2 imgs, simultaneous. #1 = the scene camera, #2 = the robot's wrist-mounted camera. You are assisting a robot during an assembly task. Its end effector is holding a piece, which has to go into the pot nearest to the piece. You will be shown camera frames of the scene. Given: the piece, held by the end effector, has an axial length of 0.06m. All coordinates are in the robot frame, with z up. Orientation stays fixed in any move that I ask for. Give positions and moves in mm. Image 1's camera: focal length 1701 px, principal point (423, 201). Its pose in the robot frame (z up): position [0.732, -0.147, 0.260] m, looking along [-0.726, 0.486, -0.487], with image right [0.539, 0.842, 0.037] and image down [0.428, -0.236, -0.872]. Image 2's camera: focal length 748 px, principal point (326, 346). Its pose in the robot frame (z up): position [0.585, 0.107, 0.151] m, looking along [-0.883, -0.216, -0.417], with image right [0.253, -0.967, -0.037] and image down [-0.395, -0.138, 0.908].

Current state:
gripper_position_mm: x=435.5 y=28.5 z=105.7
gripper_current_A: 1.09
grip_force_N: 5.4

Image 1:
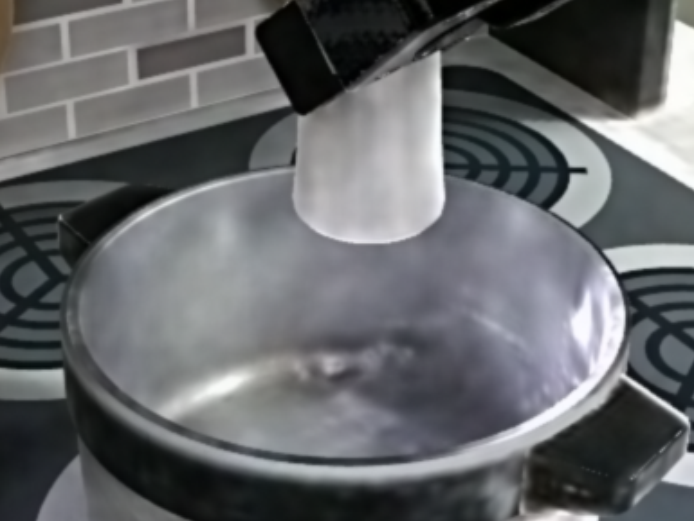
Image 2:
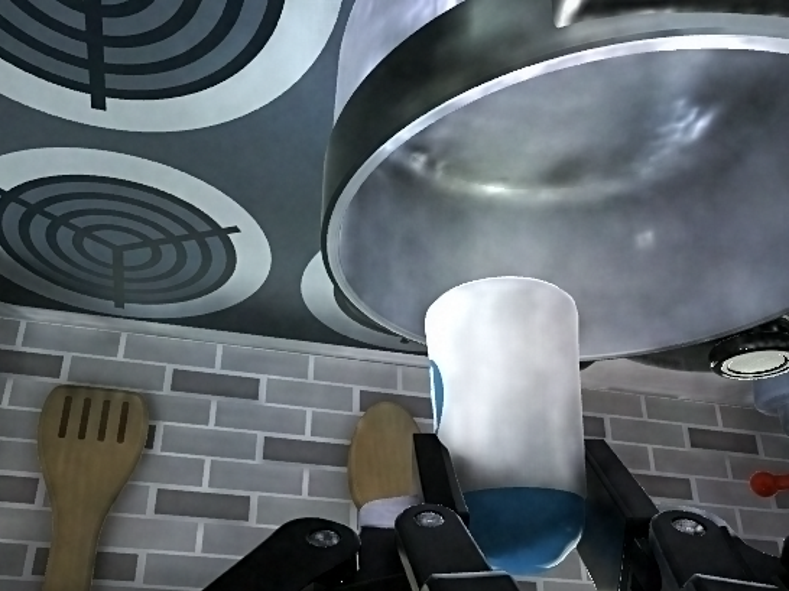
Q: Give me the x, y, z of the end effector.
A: x=435.5 y=28.5 z=105.7

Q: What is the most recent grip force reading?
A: 5.4 N

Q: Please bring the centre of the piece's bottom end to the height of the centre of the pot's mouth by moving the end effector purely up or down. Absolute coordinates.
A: x=435.5 y=28.5 z=98.5
